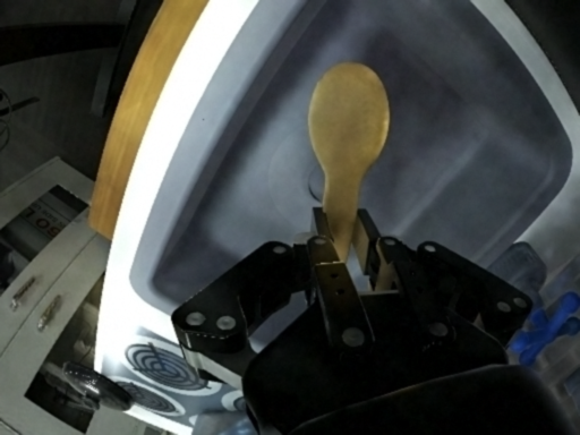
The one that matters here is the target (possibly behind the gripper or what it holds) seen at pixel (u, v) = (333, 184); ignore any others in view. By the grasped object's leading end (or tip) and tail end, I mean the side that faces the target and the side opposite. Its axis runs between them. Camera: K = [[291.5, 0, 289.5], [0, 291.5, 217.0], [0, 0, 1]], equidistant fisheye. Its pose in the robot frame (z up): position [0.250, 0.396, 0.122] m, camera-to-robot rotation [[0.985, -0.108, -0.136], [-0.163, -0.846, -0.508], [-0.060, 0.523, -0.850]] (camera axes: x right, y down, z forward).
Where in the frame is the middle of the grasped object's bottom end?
[337, 207]
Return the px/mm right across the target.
1.4
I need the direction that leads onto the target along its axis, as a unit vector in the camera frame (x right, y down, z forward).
[0.06, -0.52, 0.85]
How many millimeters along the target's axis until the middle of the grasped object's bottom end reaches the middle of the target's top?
46.5 mm
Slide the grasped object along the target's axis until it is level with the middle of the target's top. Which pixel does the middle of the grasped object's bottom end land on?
[331, 175]
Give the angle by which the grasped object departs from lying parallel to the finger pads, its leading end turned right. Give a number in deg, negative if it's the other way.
3.7
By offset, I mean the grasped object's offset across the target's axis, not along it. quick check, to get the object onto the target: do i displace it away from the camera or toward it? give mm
away from the camera, 7.0 mm
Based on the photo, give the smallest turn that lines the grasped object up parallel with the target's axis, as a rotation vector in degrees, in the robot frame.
[2, -1, 0]
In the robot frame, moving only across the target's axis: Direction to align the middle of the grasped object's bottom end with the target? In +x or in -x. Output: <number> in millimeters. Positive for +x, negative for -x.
0.7
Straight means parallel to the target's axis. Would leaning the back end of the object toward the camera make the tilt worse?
Yes
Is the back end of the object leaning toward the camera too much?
Yes
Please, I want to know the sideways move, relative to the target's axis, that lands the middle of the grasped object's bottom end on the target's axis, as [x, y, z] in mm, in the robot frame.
[0.7, -7.0, 0.0]
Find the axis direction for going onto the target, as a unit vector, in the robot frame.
[0.00, 0.00, -1.00]
